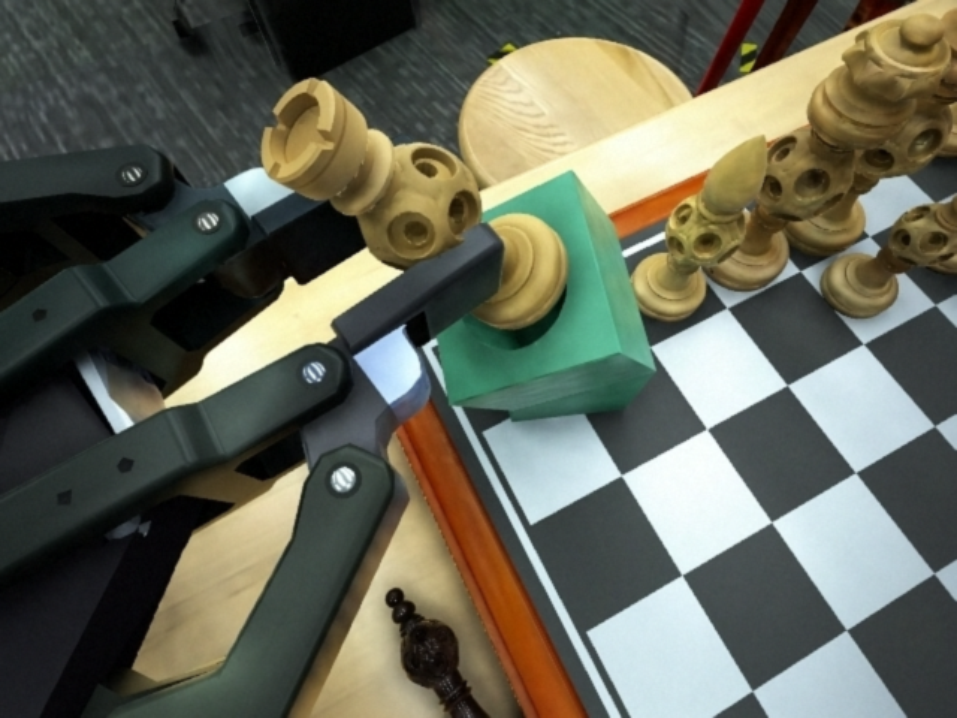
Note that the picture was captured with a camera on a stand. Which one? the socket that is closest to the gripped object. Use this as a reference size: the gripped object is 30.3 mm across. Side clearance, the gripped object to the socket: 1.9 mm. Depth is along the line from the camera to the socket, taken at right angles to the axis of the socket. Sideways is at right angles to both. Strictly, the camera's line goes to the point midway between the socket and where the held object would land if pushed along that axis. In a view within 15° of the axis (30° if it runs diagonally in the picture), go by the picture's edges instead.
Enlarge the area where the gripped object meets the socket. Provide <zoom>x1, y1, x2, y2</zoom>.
<zoom>260, 10, 780, 530</zoom>
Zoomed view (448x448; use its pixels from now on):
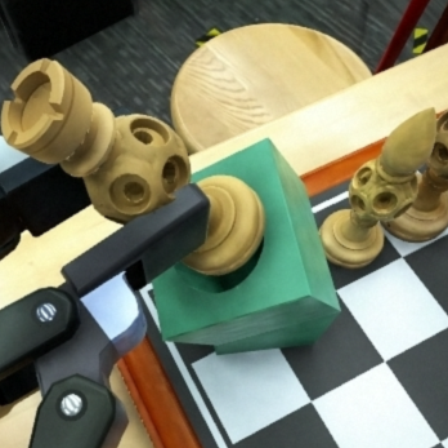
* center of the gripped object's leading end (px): (223, 230)
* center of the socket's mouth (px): (214, 242)
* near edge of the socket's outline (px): (256, 266)
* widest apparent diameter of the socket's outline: 105 px
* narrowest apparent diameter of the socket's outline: 89 px
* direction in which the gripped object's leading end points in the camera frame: [0.53, 0.18, 0.83]
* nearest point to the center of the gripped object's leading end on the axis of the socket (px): (208, 238)
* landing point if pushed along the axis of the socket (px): (228, 233)
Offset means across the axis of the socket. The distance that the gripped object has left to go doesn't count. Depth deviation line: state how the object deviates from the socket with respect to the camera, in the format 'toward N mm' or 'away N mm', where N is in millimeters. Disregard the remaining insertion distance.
toward 3.0 mm
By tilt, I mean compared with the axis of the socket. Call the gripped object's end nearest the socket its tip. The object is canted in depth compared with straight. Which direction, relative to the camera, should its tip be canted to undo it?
Away from the camera
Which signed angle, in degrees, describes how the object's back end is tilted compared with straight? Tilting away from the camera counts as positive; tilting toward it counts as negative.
+4°
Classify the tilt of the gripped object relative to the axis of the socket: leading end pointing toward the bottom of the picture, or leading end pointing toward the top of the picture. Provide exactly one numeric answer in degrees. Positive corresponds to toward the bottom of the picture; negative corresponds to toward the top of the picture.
+2
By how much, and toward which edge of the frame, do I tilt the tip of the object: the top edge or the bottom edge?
2° toward the top edge
